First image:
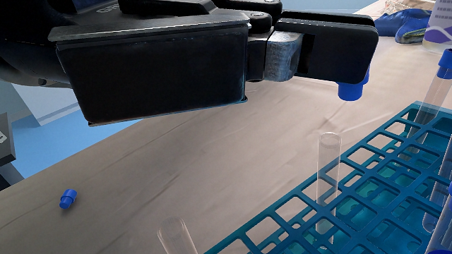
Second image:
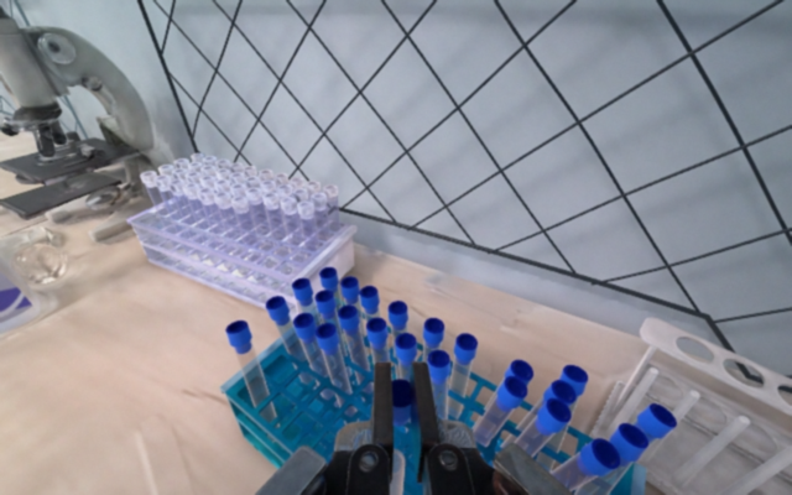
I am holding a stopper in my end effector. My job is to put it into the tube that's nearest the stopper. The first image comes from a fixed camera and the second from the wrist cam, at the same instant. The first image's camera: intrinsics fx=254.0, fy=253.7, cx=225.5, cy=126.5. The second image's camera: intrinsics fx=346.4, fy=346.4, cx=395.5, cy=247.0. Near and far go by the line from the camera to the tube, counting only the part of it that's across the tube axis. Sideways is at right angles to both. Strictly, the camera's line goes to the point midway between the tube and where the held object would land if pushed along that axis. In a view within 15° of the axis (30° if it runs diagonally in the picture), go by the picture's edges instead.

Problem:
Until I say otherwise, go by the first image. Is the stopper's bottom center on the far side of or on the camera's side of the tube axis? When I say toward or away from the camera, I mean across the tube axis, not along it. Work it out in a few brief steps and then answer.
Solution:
The first image: bottom at (349, 96), tube at (329, 138)
The second image: bottom at (398, 416), tube at (392, 461)
Let g be the gap along the axis, d the offset away from the first image's camera, and s the offset to the right in the first image
s ≈ 7.6 mm
In the first image it looks 19.9 mm out along the axis: 0.8 g + 0.6 d - 0.02 s = 19.9
In the second image it looks 1.9 mm across the axis (right is positive): -1.0 d - 0.04 s = 1.9
Solving: g = 26.7 mm, d = -2.2 mm
Answer: Camera's side
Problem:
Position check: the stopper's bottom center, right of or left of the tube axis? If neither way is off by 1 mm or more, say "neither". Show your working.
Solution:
Bottom at (349, 96), tube at (329, 138)
Gap along the axis ≈ 26.8 mm
Pushed straight in, it lands at (345, 142)
Its miss has a component of 15.9 px right
Scale that way ≈ 2.08 px/mm
Offset = 15.9 / 2.08 = 7.6 mm
Answer: Right
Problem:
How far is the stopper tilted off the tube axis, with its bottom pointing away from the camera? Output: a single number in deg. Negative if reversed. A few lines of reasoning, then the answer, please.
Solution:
If it were straight, the stopper would be seen about 62° from end-on
It's seen about 61° from end-on
Its top leans 62 - 61 = 1° towards the camera, so its bottom points away from the camera
Answer: +1
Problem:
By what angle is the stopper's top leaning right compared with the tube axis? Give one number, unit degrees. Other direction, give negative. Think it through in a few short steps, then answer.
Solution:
Bottom at (349, 96)
10 mm back along its center line: (351, 76)
If it were straight, that would be at (351, 76)
The difference has a component of 0.1 px right
At about 2.54 px/mm, that's 0.1 / 2.54 = 0.0 mm
Its top leans asin(0.0 / 10) = 0° that way
Answer: 0
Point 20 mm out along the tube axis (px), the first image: (331, 106)
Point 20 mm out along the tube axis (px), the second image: (393, 441)
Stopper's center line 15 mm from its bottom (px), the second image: (399, 397)
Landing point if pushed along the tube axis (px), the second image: (397, 444)
